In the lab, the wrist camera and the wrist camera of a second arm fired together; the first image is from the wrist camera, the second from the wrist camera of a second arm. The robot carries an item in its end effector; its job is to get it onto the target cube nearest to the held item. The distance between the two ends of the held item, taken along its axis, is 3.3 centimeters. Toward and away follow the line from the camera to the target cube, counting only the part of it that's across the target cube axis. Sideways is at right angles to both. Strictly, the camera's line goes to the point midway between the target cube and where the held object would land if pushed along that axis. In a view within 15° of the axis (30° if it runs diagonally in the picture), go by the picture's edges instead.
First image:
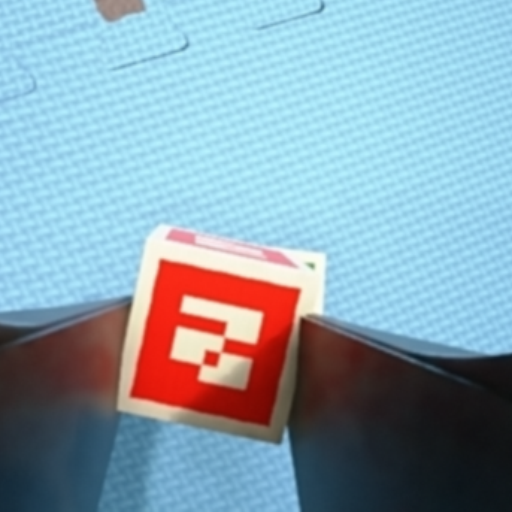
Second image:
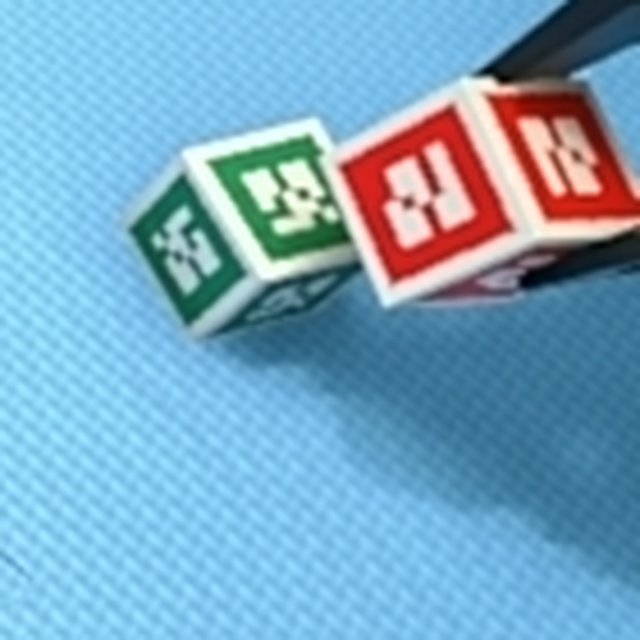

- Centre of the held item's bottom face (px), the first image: (211, 303)
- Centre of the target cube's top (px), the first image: (268, 303)
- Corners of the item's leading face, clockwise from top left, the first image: (160, 224), (291, 252), (261, 381), (132, 353)
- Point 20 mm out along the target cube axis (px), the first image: (291, 303)
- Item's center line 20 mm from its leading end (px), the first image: (213, 324)
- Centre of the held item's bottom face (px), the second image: (410, 229)
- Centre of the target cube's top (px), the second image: (291, 197)
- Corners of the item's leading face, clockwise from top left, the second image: (316, 157), (436, 155), (505, 302), (383, 308)
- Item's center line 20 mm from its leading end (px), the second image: (502, 186)
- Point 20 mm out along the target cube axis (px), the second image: (344, 147)
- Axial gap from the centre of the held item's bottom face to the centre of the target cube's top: 20 mm
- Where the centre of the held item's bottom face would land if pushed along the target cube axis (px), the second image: (353, 276)
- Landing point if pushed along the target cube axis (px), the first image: (198, 303)
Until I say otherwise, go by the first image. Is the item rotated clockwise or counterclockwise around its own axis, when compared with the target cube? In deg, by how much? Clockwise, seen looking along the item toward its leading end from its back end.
6° clockwise
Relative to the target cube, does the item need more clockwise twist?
No.
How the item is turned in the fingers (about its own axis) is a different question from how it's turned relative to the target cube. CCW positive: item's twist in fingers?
-8°
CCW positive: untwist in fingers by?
+8°
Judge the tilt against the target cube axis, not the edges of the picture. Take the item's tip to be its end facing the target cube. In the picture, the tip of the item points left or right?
right
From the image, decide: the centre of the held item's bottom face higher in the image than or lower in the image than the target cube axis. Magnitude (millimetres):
0 mm
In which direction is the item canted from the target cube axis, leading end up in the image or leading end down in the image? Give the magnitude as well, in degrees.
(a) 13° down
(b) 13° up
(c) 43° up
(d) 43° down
b
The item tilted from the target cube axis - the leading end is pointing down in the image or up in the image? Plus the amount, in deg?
13° up
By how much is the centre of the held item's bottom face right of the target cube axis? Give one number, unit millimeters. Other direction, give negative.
-20
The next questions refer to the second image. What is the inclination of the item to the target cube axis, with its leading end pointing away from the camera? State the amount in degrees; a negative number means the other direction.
-11
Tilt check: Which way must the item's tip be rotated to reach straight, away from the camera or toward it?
The tip must be rotated 11° away from the camera.
